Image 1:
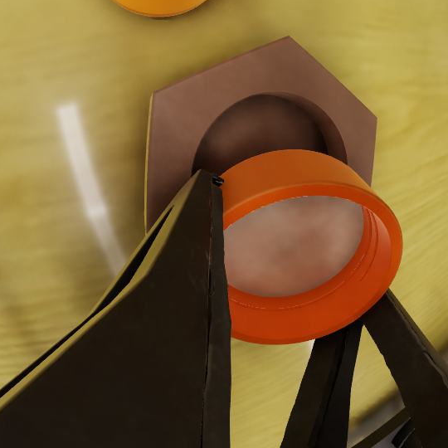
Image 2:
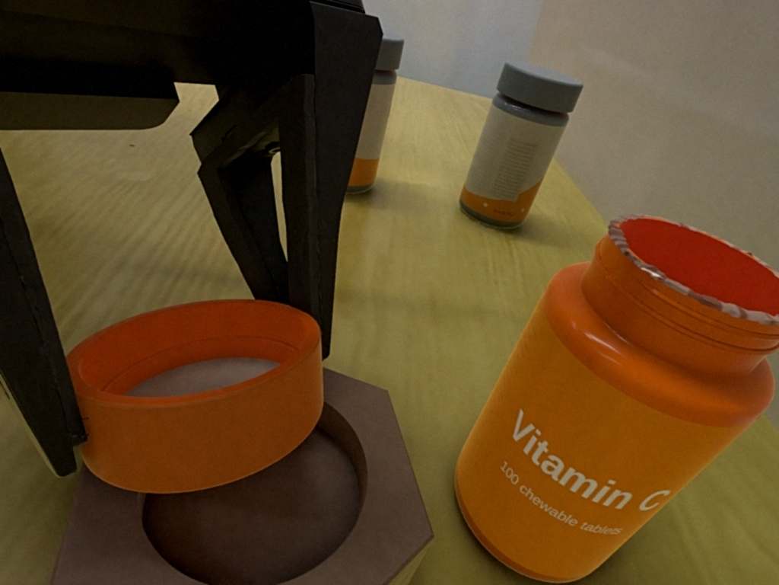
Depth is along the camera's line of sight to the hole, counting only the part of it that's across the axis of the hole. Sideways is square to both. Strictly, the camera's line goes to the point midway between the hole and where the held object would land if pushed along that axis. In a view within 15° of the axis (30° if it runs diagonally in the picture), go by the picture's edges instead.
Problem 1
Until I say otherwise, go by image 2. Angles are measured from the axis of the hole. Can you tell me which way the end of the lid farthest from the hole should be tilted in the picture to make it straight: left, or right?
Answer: Right

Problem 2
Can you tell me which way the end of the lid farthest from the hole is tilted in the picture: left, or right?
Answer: Left

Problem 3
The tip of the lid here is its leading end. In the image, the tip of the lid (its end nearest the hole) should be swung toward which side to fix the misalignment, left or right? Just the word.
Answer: left

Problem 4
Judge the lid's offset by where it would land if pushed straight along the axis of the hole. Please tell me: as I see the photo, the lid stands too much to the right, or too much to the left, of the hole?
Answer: Too much to the left

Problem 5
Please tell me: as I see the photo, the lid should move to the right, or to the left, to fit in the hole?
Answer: To the right

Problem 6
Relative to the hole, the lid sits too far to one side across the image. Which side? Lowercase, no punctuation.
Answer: left

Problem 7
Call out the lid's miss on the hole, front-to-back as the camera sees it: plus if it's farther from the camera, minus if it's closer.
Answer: +7.6 mm

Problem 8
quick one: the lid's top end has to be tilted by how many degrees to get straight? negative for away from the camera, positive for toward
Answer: +19°

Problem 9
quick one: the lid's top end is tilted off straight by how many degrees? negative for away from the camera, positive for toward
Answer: -19°
